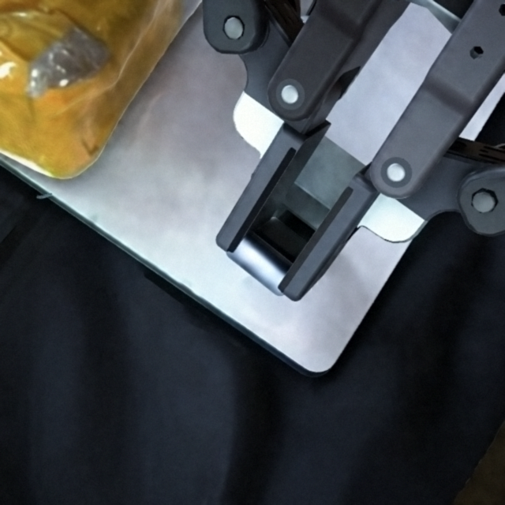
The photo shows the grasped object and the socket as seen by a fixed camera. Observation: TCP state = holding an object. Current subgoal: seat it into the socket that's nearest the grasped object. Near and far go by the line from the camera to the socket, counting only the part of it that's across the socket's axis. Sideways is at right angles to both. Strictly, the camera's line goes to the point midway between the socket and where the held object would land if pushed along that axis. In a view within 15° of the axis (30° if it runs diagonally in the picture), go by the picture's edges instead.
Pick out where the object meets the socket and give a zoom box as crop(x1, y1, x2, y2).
crop(190, 170, 360, 340)
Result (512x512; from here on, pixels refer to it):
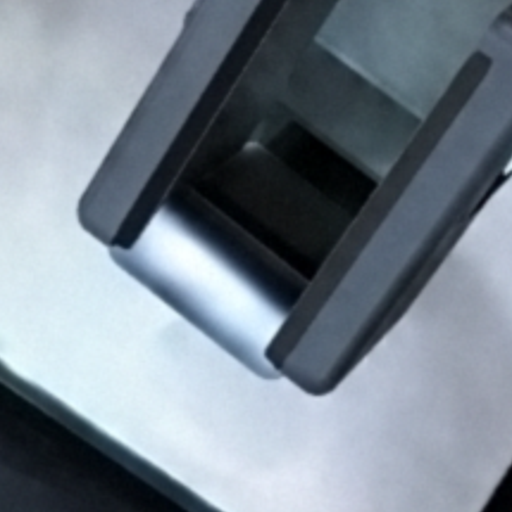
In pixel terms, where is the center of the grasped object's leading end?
[282, 210]
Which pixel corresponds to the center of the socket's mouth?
[316, 184]
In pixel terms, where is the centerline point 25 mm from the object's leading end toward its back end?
[203, 287]
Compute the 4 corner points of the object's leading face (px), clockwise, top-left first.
[253, 133], [364, 220], [312, 287], [203, 201]
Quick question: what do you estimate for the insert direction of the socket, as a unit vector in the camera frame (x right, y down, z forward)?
[0.49, -0.52, 0.70]
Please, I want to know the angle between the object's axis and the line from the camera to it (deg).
22°
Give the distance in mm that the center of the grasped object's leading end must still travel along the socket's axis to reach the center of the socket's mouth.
11 mm
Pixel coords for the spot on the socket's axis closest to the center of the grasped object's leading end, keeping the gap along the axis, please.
[264, 242]
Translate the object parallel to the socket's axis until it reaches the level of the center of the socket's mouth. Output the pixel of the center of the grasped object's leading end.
[334, 153]
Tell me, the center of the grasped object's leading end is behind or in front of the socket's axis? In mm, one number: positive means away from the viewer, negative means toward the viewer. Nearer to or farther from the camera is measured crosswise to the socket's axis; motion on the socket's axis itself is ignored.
-5
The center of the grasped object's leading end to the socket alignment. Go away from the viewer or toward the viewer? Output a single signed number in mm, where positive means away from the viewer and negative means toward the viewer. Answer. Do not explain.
+5
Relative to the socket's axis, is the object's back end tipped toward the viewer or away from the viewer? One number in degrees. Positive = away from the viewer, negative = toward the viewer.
-22
